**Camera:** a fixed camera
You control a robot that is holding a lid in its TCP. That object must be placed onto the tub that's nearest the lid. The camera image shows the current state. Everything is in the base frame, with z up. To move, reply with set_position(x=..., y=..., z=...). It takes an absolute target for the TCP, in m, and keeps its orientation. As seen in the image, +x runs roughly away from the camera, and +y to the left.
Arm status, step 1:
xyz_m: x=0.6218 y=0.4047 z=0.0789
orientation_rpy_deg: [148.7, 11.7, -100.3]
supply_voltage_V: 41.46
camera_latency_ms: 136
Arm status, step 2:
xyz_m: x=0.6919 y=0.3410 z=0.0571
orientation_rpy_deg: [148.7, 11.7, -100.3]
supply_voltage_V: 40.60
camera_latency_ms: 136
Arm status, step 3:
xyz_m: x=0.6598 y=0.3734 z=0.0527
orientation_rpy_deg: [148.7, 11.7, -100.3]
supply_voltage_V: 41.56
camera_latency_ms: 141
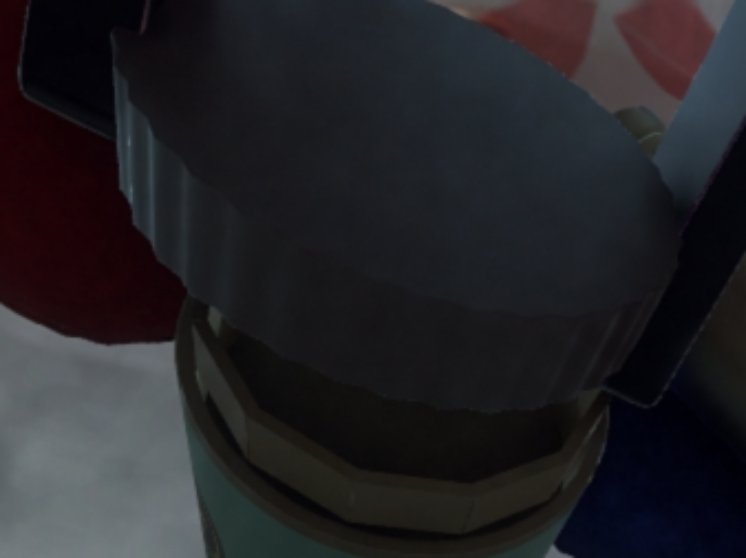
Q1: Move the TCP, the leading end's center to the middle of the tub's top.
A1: set_position(x=0.6553, y=0.3713, z=0.0459)
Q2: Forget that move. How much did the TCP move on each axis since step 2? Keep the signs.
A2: x=-0.0321 y=0.0324 z=-0.0044
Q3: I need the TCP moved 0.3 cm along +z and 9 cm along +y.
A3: set_position(x=0.6598, y=0.4634, z=0.0557)
